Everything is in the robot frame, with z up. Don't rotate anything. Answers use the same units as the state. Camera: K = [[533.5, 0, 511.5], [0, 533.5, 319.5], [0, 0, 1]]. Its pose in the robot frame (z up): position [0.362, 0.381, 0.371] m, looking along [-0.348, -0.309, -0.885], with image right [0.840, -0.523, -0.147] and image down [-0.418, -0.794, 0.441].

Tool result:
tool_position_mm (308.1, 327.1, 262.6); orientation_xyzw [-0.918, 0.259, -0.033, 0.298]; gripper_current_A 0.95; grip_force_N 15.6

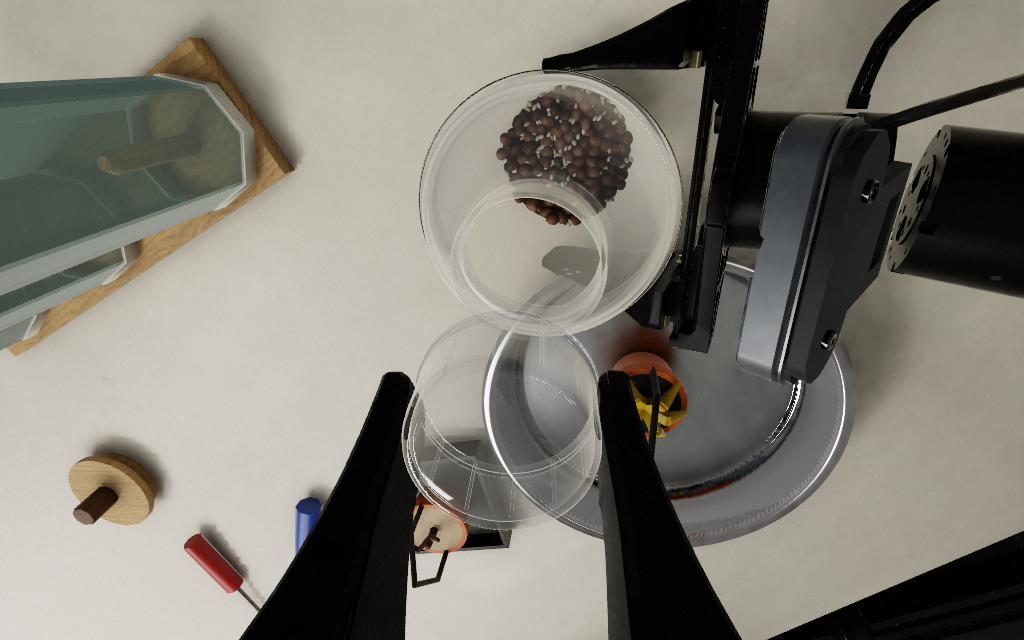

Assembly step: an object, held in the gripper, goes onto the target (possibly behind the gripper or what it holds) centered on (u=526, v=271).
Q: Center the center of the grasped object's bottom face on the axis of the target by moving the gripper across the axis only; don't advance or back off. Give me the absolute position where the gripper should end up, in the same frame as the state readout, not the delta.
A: (325.1, 349.3, 262.6)
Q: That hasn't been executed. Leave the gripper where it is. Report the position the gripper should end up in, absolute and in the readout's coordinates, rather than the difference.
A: (308.1, 327.1, 262.6)
